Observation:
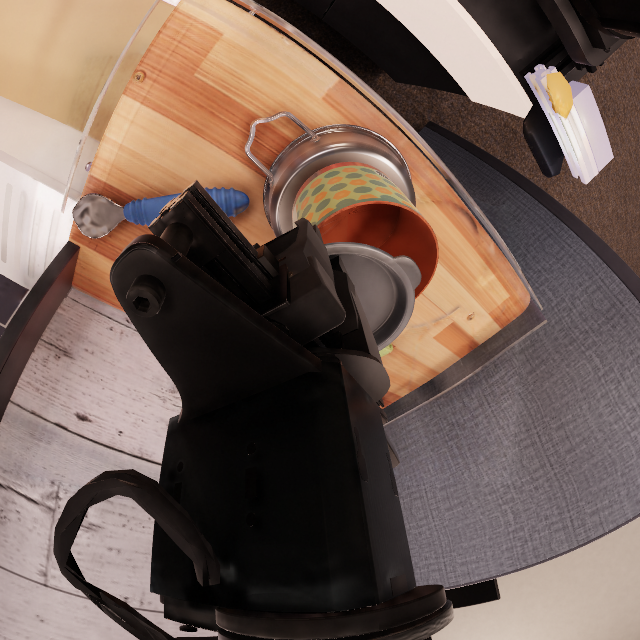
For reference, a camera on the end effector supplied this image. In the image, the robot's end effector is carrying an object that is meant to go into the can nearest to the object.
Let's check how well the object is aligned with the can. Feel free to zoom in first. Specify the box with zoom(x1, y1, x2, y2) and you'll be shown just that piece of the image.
zoom(170, 140, 490, 460)
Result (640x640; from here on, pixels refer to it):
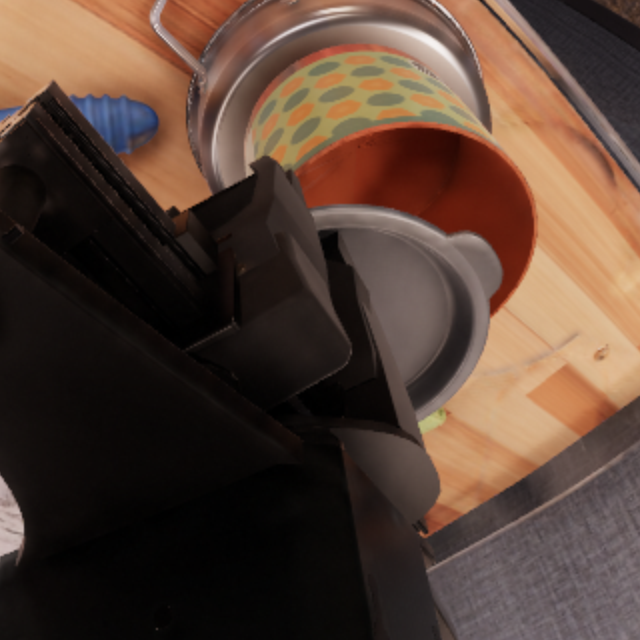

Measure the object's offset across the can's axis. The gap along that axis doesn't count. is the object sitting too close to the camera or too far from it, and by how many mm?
too far from the camera, 6 mm

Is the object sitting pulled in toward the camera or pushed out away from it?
Pushed out away from the camera, 6 mm.

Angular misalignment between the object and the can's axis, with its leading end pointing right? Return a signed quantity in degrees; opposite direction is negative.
-1

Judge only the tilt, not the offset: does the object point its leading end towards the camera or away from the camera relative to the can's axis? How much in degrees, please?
Away, 1°

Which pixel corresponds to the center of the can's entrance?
(402, 256)

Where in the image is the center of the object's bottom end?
(331, 328)

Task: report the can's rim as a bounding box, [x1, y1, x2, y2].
[260, 128, 533, 357]

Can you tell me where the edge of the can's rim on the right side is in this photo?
(534, 221)

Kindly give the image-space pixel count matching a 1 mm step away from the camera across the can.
3.7

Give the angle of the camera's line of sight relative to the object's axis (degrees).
41°

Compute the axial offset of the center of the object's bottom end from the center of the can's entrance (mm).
10 mm

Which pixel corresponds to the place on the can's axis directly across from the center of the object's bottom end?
(412, 284)

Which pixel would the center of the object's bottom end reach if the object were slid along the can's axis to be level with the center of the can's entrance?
(325, 298)
